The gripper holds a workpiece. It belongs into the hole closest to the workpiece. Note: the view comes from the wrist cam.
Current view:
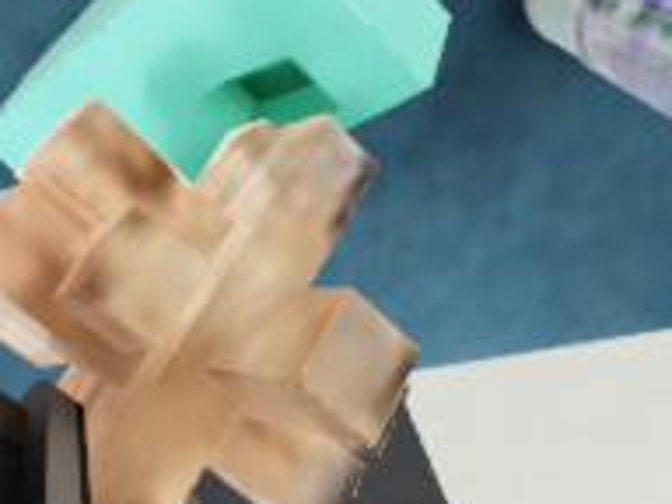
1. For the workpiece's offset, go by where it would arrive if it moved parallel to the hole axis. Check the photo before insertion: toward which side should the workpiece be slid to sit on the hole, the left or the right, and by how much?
The left, 9.8 mm

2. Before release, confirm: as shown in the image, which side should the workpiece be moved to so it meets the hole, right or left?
Left

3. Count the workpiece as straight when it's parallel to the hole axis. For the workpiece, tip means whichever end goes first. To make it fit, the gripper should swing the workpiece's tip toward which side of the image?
Left

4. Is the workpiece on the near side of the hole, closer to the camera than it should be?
Yes

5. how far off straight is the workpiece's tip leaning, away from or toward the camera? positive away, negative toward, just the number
-14.8°
